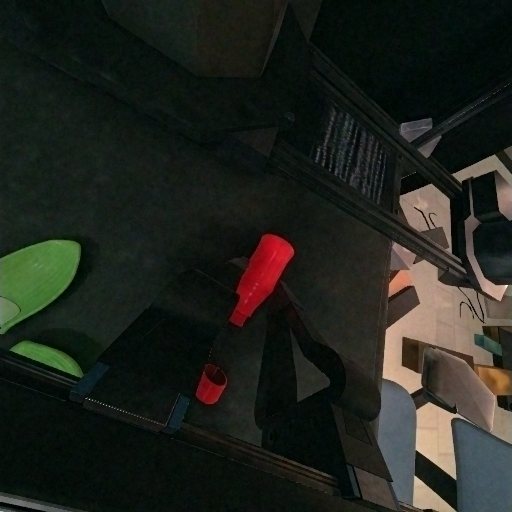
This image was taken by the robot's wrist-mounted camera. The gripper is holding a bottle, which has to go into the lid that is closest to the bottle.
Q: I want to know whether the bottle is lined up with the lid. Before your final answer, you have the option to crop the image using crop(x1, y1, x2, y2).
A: crop(120, 270, 280, 430)
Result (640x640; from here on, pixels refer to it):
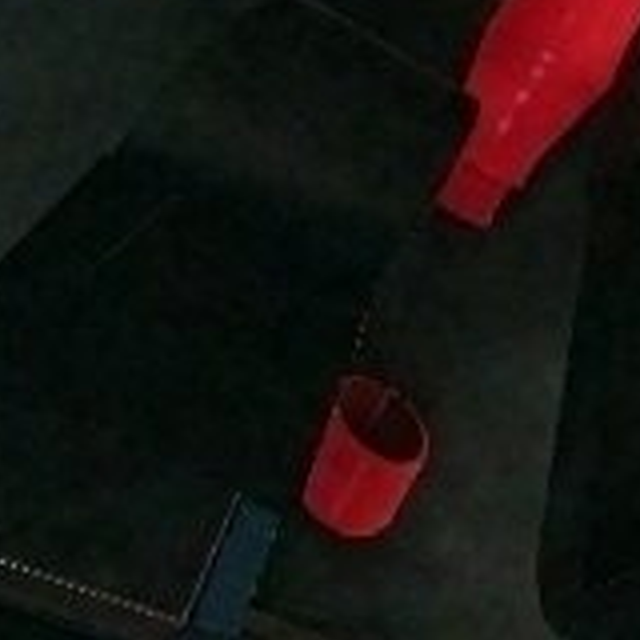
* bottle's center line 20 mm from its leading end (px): (509, 108)
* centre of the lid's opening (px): (381, 418)
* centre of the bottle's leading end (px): (453, 202)
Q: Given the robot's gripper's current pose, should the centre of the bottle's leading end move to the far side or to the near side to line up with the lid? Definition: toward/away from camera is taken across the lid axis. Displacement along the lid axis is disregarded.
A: far side
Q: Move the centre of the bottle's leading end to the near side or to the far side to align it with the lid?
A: far side
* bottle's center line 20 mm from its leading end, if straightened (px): (510, 108)
